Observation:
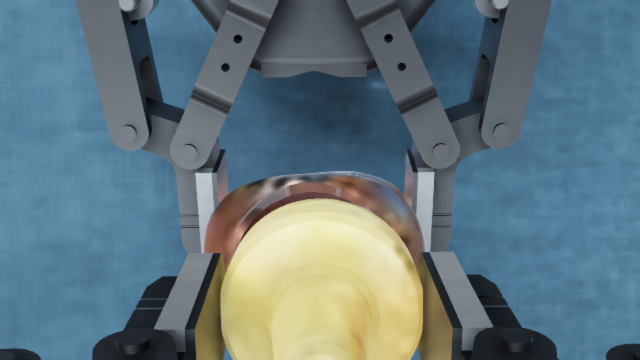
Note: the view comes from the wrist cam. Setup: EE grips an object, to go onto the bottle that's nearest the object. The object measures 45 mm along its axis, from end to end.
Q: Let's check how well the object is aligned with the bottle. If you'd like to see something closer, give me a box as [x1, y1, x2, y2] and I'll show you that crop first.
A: [180, 80, 460, 360]
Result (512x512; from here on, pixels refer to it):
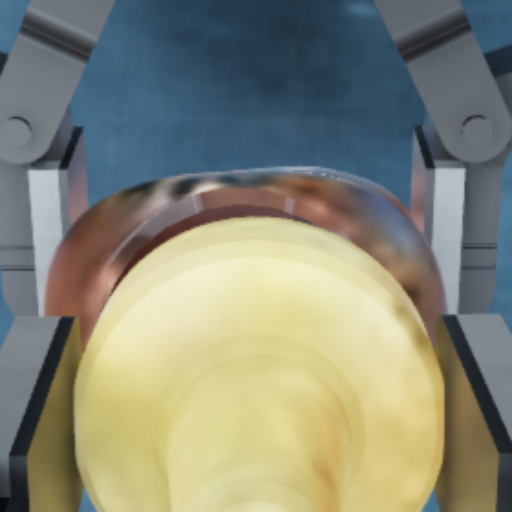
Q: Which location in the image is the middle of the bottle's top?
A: (243, 353)
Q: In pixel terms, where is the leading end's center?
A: (259, 387)
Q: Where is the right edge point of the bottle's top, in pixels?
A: (390, 353)
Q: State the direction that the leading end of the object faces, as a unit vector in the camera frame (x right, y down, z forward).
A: [0.00, -0.15, 0.99]
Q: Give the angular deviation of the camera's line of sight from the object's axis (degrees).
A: 17°
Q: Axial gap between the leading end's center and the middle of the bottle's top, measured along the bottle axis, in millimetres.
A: Hard to tell from nearly end-on: probably 2 to 20 mm. A look from the side would settle it.
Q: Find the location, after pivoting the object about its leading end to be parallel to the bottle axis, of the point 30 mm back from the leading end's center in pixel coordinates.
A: (259, 431)
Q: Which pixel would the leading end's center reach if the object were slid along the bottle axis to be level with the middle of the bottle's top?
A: (259, 378)
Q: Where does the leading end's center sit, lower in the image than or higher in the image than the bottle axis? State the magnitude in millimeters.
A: Lower, 3.2 mm
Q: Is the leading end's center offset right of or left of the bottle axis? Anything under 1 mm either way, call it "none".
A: Right
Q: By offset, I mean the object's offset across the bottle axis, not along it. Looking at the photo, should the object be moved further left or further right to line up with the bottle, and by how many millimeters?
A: Further left, 1.9 mm
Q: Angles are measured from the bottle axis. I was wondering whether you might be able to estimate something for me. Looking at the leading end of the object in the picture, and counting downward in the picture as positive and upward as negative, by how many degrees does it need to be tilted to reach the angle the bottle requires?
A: +9°
